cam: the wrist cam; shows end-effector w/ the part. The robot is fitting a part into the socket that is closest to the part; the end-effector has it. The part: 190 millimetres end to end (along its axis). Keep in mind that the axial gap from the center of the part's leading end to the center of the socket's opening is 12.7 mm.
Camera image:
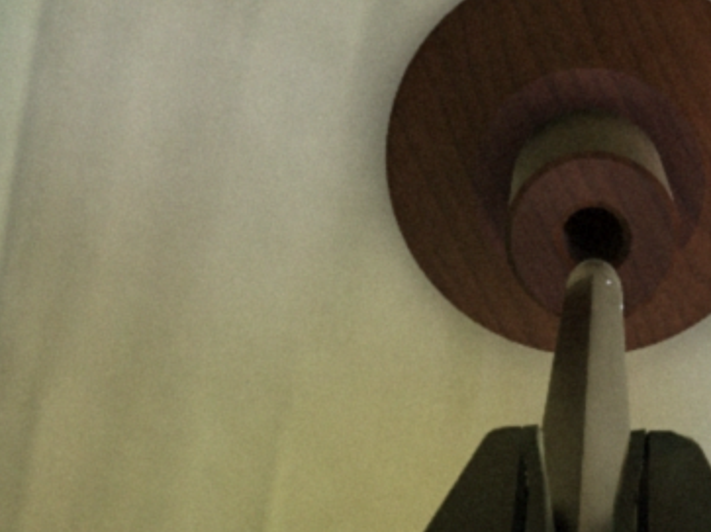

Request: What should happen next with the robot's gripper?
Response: Swing the part's tail end 8 deg down in the image, pivoting on its leading end. Shift the part 2.8 mm up in the image. Then slide it straight in.

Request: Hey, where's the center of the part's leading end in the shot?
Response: [594, 282]

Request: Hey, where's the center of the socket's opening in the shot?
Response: [592, 239]

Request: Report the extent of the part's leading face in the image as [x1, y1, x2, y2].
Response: [569, 257, 618, 306]

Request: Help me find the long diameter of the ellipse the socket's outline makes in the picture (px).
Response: 70 px

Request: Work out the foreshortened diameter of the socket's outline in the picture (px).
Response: 68 px

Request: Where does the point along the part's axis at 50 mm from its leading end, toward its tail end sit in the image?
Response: [590, 352]

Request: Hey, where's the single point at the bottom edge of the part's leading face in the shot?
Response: [594, 306]

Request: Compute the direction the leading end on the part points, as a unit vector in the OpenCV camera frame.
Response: [0.04, 0.06, 1.00]

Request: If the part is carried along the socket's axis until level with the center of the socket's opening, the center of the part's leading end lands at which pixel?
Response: [592, 257]
